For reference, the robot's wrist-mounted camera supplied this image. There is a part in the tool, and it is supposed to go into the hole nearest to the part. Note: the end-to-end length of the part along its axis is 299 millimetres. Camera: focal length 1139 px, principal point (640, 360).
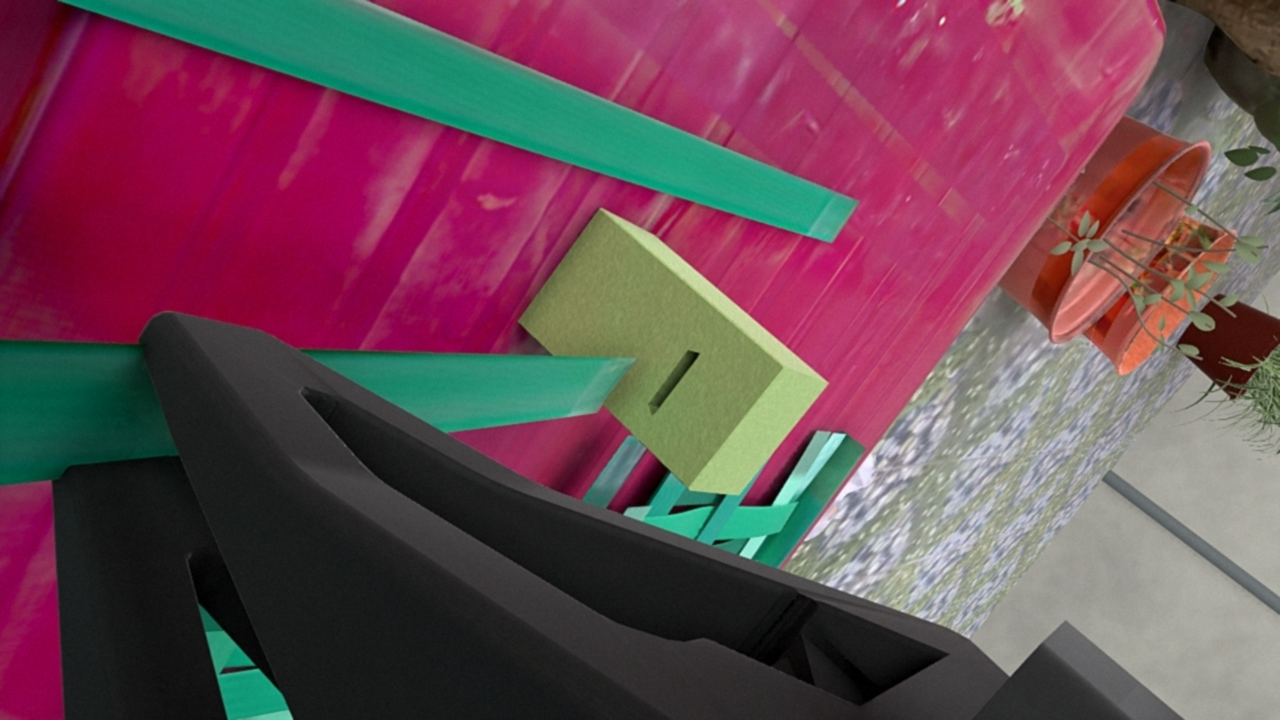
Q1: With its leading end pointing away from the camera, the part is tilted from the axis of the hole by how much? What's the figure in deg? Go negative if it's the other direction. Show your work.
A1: If it were straight, the part would be seen about 30° from end-on
It's seen about 17° from end-on
Its back end leans 30 - 17 = 13° toward the camera, so its leading end points away from the camera
=> 13

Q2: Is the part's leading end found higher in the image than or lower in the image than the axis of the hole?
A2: Lower

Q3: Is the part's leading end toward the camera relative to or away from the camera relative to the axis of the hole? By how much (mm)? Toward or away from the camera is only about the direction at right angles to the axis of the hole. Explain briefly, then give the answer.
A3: Leading end at (617, 384), hole at (671, 381)
Gap along the axis ≈ 2.6 mm
Pushed straight in, it lands at (622, 386)
Its miss has a component of 46.0 px away from the camera
Scale that way ≈ 3.99 px/mm
Offset = 46.0 / 3.99 = 11.5 mm
=> Away, 11.5 mm

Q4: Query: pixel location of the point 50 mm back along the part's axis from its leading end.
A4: (533, 388)

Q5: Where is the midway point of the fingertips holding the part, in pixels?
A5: (156, 393)

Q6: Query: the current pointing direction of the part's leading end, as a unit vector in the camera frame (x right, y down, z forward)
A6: [0.28, 0.01, 0.96]

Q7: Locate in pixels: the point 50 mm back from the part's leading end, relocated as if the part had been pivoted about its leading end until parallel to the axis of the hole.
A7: (481, 350)
